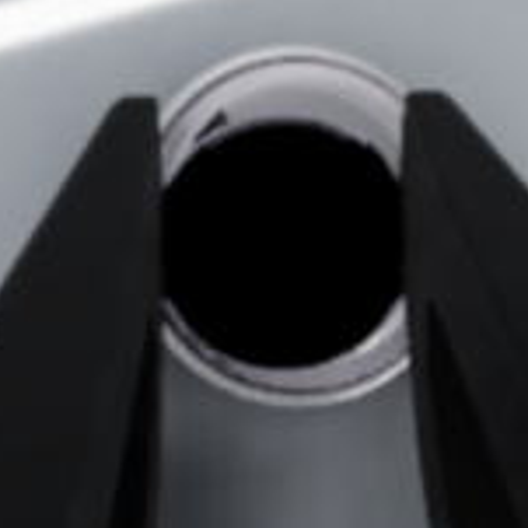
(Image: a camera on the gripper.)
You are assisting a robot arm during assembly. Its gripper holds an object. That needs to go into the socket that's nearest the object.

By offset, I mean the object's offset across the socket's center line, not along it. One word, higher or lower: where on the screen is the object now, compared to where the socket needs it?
lower

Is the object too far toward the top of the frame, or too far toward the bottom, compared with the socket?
Too far toward the bottom

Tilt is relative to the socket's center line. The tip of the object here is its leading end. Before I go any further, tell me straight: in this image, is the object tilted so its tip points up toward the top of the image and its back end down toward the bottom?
Yes

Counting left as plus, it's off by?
1.7 mm
